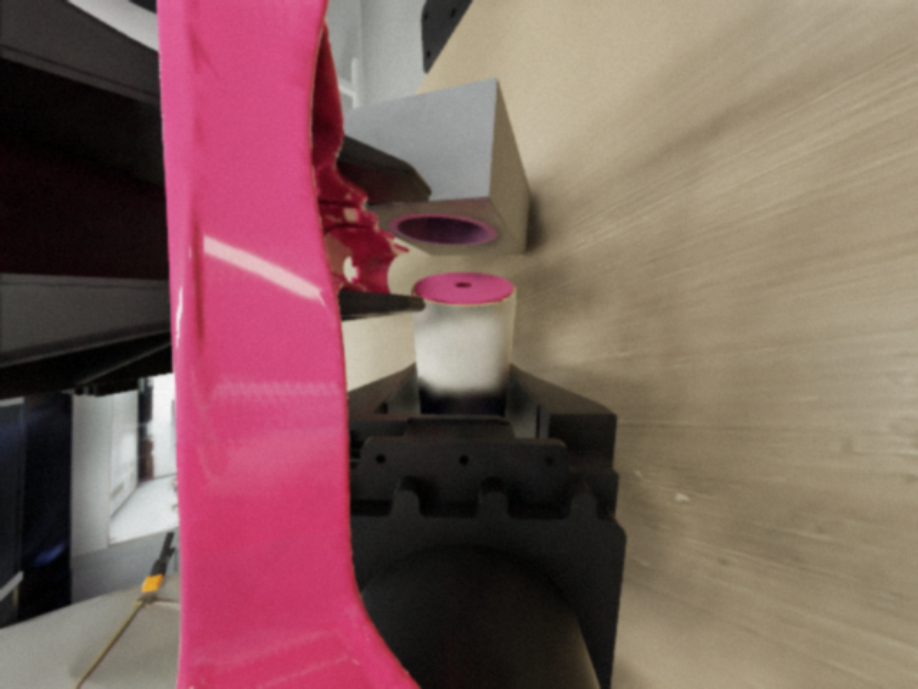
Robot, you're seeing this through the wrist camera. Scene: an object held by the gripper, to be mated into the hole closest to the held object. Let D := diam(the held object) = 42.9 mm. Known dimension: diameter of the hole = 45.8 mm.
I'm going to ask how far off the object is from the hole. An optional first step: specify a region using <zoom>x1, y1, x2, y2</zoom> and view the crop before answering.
<zoom>240, 10, 730, 500</zoom>
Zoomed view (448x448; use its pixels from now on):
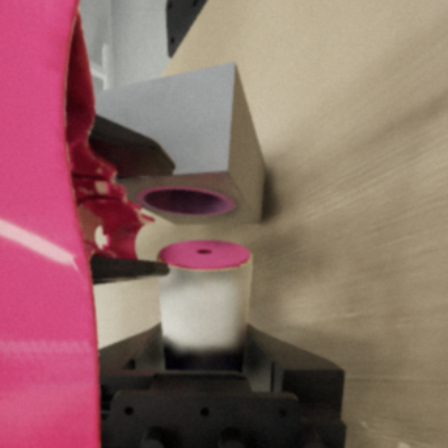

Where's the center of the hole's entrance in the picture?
[186, 203]

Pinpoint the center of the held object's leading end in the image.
[204, 251]

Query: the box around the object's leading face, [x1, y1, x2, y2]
[156, 239, 253, 267]

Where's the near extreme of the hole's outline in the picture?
[185, 189]

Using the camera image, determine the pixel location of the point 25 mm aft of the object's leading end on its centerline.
[204, 301]

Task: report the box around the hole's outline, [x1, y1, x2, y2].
[143, 189, 227, 214]

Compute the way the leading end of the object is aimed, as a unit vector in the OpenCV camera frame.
[0.00, -0.88, -0.47]

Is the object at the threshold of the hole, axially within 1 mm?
no

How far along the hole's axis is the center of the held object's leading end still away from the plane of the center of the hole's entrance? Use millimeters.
28 mm

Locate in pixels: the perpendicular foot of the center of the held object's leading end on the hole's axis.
[183, 255]

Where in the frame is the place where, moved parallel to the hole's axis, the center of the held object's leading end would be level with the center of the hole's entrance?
[209, 185]

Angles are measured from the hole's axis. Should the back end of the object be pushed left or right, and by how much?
Left, 4.1°

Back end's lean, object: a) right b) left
a

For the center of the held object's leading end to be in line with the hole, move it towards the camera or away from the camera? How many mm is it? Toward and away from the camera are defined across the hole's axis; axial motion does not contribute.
Unclear from this view: probably between 23 mm away and 34 mm away. I'd look again from closer, or from another side.

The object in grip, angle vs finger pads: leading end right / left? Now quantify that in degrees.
0.3° right

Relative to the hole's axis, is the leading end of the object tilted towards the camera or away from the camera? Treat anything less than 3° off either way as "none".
towards

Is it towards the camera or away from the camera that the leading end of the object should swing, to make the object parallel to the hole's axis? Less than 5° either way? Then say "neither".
away
